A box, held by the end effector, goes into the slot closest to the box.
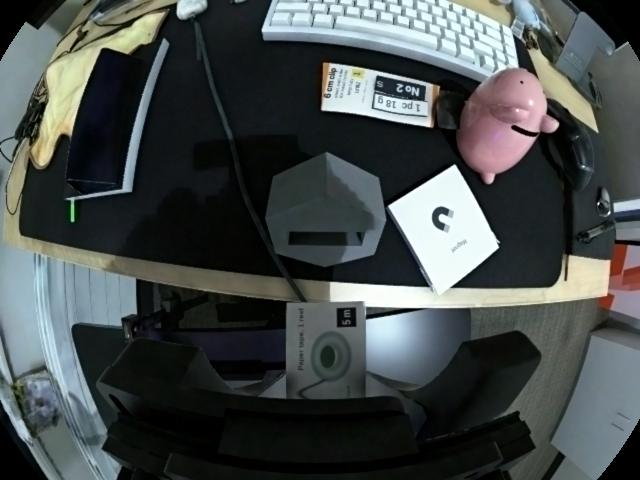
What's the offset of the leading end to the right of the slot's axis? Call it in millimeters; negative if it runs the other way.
1
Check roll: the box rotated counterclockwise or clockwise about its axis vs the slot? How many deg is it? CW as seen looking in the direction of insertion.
2° counterclockwise
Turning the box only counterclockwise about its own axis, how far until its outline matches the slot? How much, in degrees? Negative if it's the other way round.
-2
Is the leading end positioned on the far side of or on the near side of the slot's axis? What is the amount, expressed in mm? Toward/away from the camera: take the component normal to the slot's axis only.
19 mm to the far side
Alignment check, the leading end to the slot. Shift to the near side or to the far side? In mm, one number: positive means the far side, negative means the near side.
-19
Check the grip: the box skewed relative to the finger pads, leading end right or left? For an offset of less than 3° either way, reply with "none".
none
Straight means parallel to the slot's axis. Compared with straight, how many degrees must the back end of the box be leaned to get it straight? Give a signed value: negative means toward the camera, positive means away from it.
-13°
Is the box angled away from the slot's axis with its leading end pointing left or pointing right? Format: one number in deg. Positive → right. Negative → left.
-1
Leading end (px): (325, 302)
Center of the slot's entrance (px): (325, 238)
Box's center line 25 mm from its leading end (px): (326, 341)
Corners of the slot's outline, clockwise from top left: (285, 231), (365, 232), (361, 246), (288, 245)
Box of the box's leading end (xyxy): [286, 300, 365, 303]
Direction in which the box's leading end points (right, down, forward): [0.00, -0.94, 0.34]
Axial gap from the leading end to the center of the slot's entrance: 37 mm
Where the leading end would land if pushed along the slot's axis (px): (326, 253)
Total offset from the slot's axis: 19 mm
